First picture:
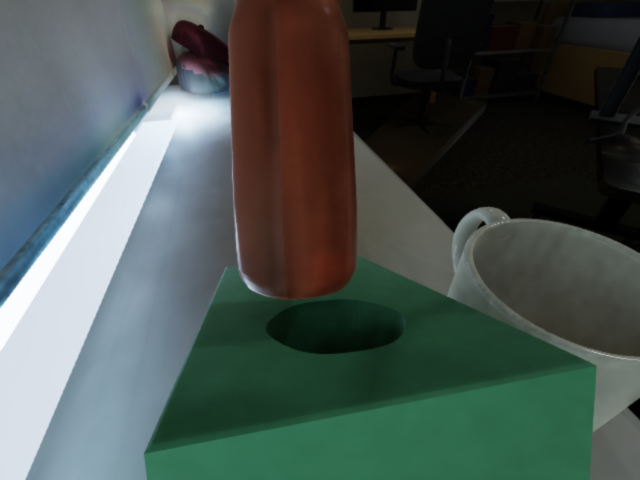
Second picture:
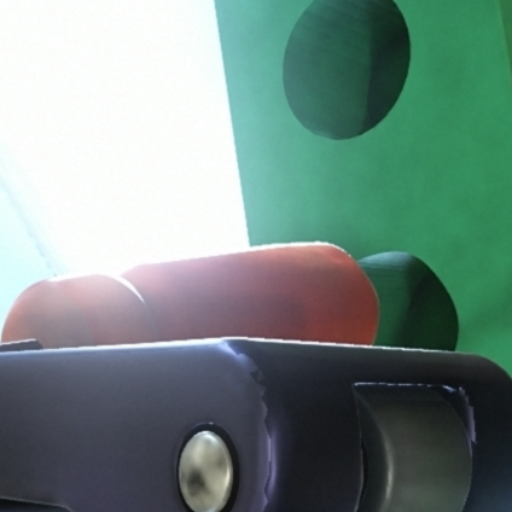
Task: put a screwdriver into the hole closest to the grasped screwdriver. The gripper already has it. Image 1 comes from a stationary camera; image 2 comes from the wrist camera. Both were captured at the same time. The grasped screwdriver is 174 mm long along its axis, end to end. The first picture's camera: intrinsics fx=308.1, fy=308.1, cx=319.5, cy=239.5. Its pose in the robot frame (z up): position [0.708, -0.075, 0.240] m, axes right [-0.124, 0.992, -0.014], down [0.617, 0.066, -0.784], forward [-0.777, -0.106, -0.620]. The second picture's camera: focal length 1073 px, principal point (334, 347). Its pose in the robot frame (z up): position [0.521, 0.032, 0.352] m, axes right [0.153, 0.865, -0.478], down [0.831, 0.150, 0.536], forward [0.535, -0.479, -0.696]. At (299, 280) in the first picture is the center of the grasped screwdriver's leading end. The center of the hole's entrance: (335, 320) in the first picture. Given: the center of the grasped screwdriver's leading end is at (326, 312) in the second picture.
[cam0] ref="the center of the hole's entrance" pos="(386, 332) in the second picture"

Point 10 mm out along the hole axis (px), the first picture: (334, 285)
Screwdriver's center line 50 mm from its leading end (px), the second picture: (181, 334)
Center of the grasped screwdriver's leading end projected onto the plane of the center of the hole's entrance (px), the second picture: (352, 313)
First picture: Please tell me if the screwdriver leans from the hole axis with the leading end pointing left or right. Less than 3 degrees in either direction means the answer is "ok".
ok
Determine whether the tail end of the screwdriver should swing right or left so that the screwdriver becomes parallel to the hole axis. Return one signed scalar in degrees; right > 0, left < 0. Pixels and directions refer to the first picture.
-1
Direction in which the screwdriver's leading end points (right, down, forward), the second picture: [0.55, -0.11, 0.82]
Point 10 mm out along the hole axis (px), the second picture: (363, 332)
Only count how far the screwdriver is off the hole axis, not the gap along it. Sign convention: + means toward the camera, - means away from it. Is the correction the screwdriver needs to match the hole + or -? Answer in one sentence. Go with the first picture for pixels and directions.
The correction is +.
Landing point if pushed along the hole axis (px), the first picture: (301, 316)
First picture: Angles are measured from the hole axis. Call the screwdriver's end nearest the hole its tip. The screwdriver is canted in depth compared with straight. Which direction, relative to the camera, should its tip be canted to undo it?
Toward the camera
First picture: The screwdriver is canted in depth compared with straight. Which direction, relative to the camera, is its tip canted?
Away from the camera
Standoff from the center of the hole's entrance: 11 mm
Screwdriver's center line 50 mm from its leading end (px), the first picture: (291, 92)
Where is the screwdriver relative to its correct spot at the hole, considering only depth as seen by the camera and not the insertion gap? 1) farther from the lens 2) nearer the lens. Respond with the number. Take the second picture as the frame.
1
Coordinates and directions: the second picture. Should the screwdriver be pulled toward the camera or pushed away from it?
pulled
